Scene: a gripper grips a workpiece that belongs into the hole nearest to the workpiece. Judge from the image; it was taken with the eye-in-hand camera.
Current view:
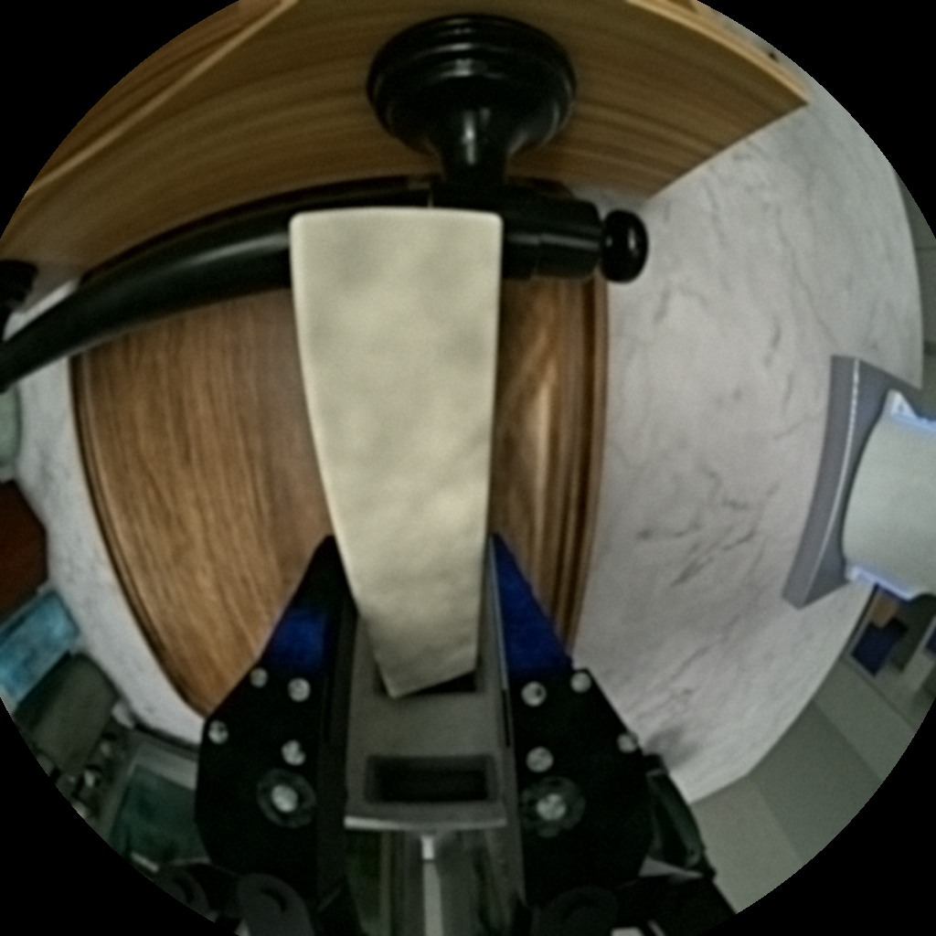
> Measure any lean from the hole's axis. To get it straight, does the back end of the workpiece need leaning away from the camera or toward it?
Away from the camera
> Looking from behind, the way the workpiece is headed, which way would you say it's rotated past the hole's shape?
Counterclockwise.
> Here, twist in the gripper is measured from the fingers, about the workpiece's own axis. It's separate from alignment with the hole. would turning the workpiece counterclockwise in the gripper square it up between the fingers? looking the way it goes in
no
